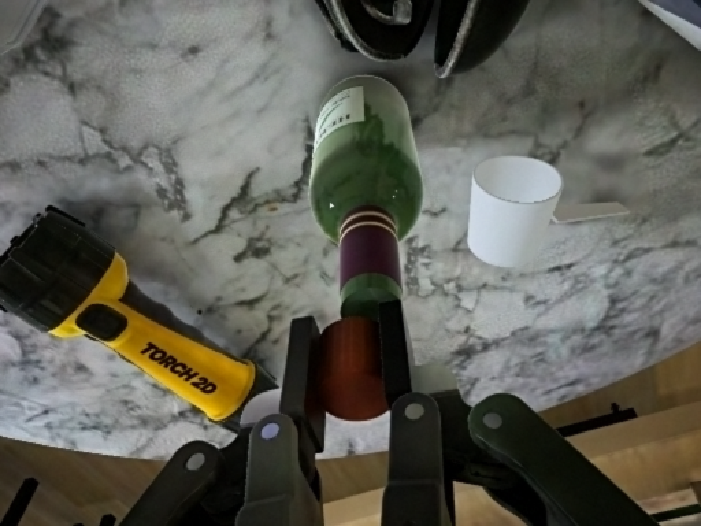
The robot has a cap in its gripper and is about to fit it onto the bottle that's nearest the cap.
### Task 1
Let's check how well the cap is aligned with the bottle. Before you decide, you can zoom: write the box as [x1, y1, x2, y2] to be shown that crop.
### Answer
[250, 230, 440, 420]
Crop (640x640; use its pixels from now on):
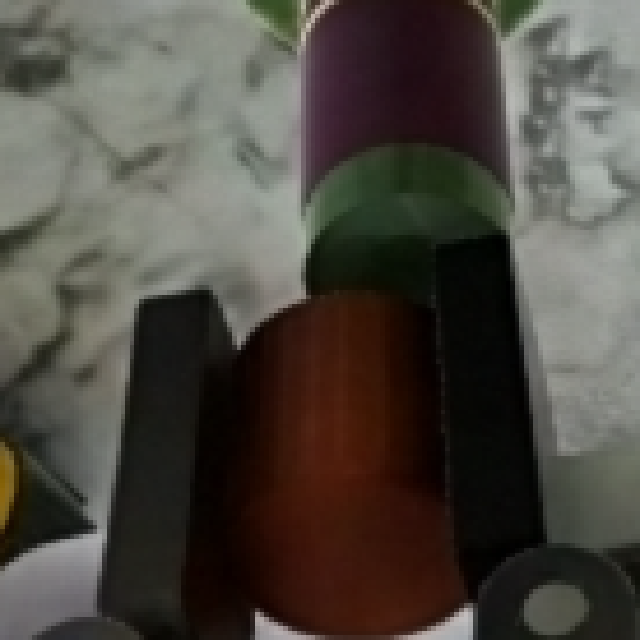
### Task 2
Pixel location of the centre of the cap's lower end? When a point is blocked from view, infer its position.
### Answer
(356, 380)
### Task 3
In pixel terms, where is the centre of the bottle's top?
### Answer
(411, 277)
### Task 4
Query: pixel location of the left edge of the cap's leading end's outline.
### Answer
(231, 383)
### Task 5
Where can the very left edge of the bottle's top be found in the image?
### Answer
(302, 279)
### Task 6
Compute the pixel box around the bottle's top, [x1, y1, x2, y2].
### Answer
[302, 193, 518, 354]
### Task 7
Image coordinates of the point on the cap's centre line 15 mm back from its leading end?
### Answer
(358, 502)
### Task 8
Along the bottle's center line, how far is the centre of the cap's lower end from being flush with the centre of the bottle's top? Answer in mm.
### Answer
6.0 mm
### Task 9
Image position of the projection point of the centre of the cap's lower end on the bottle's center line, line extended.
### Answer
(413, 320)
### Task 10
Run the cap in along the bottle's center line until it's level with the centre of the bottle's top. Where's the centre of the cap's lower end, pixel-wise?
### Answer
(356, 337)
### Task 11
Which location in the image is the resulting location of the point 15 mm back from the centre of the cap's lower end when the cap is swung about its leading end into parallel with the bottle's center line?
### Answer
(357, 501)
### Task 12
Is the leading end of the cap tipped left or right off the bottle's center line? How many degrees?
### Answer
0.1 degrees left
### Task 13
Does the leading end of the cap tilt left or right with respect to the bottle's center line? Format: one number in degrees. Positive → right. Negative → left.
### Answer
-0.1
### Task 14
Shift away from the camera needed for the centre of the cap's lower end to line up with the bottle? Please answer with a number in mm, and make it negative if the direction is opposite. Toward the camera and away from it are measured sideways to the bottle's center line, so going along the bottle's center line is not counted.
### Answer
-7.7
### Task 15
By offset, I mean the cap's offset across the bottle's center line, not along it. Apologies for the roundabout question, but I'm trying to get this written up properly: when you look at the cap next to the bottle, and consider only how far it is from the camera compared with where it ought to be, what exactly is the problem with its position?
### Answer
It's too far from the camera
